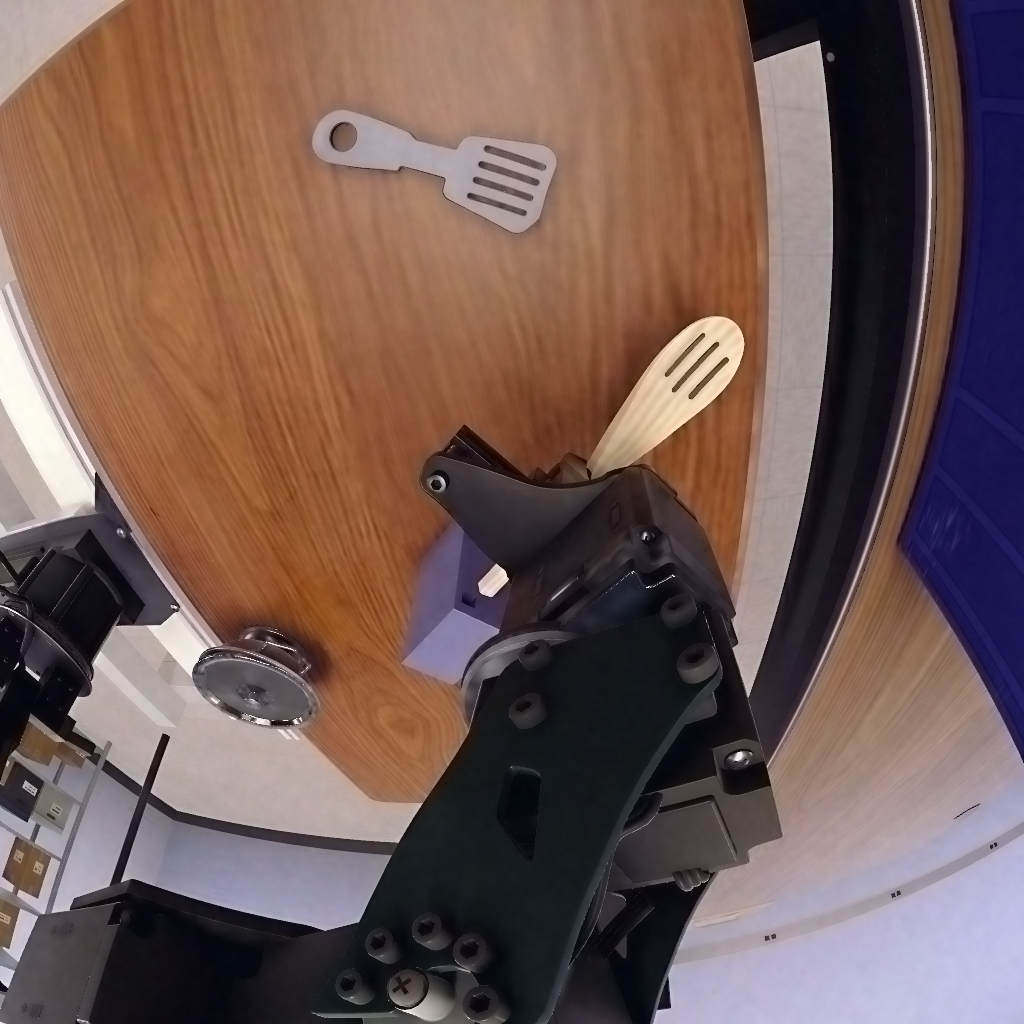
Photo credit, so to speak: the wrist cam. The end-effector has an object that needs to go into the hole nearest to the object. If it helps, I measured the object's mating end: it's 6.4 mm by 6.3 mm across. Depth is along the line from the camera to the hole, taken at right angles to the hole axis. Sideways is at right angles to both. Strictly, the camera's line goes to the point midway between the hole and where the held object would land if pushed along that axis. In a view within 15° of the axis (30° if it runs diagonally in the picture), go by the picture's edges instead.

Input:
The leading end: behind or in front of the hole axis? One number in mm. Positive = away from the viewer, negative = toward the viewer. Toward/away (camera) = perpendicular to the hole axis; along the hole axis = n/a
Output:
0
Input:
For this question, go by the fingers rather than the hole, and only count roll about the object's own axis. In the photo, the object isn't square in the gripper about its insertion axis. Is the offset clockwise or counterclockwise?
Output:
Counterclockwise
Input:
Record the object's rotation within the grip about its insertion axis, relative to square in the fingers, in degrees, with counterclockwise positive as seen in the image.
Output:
+22°
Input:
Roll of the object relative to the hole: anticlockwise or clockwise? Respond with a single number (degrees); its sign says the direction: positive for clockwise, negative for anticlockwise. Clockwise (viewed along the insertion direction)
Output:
-9
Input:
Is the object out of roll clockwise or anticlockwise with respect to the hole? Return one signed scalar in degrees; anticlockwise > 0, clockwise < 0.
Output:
9
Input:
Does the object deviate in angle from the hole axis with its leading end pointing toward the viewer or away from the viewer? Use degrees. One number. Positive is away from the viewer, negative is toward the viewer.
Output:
-5
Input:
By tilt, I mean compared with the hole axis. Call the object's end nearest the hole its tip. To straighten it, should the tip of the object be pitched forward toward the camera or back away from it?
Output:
The tip should be pitched back away from the camera.
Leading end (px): (484, 590)
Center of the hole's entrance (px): (468, 599)
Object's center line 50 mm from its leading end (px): (561, 510)
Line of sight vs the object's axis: 57 degrees
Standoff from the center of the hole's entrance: 10 mm
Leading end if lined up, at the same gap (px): (480, 586)
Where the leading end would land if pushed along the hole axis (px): (472, 603)
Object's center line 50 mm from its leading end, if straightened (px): (558, 514)
